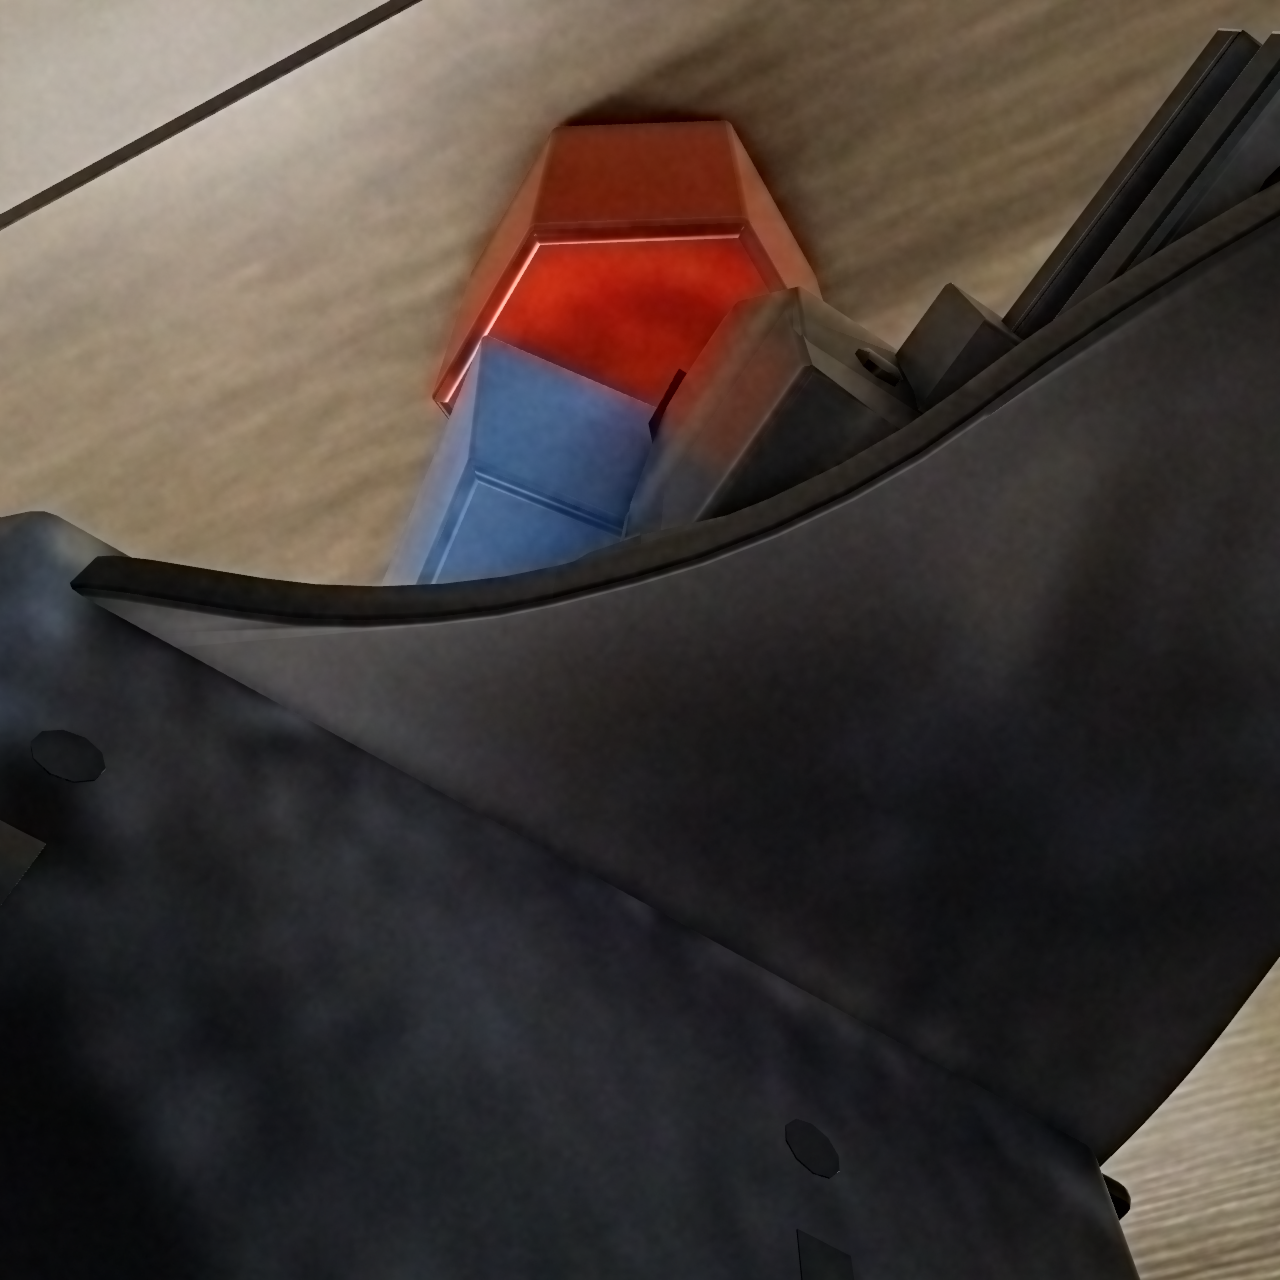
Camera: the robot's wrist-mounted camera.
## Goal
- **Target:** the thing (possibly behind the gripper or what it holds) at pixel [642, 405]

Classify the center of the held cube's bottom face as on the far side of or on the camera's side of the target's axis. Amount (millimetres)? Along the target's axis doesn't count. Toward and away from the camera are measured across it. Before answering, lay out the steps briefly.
Leading end at [586, 552], target at [642, 405]
Gap along the axis ≈ 31.9 mm
Pushed straight on, it lands at [597, 401]
Its miss has a component of 2.0 px towards the camera
Scale that way ≈ 9.0 px/mm
Offset = 2.0 / 9.0 = 0.2 mm
Answer: 0.2 mm to the camera's side

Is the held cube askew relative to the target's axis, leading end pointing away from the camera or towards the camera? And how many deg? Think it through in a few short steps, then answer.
Leading end at [586, 552]
10 mm back along its center line: [590, 602]
If it were straight, that would be at [582, 614]
The difference has a component of 11.2 px towards the camera
At about 10.84 px/mm, that's 11.2 / 10.84 = 1.0 mm
Its tail end leans asin(1.0 / 10) = 6° that way, so its leading end points away from the camera
Answer: 6° away
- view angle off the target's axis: 23°
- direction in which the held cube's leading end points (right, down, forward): [-0.06, -0.45, 0.89]
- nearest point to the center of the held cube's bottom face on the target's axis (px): [641, 556]
